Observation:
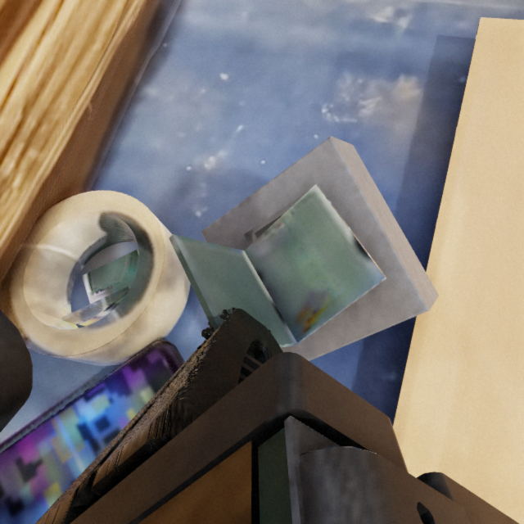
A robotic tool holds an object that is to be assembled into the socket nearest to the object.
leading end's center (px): (307, 265)
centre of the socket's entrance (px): (299, 254)
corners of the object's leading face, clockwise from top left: (243, 254), (318, 185), (386, 278), (296, 345)
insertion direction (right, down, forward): [0.50, -0.12, 0.86]
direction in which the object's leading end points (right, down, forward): [0.56, 0.12, 0.82]
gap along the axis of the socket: 30 mm
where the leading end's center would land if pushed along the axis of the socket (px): (334, 256)
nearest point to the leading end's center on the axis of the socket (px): (268, 262)
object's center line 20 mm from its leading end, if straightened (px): (283, 272)

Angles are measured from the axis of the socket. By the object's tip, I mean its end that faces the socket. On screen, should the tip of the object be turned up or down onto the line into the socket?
up

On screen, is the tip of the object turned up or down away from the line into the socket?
down

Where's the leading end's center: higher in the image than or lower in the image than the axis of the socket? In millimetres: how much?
5 mm lower

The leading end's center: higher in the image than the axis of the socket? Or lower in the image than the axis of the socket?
lower

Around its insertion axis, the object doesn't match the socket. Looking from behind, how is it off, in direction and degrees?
Counter-clockwise by 11°

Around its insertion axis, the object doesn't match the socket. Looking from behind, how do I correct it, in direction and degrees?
Clockwise by 11°

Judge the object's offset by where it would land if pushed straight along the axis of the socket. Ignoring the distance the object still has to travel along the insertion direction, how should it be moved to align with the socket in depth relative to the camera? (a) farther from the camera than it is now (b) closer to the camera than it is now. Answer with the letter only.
a

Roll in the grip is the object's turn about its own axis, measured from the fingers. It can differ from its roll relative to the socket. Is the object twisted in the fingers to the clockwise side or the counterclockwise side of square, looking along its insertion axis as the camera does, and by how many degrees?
the clockwise side, 2 degrees

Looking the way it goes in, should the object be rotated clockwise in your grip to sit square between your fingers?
No
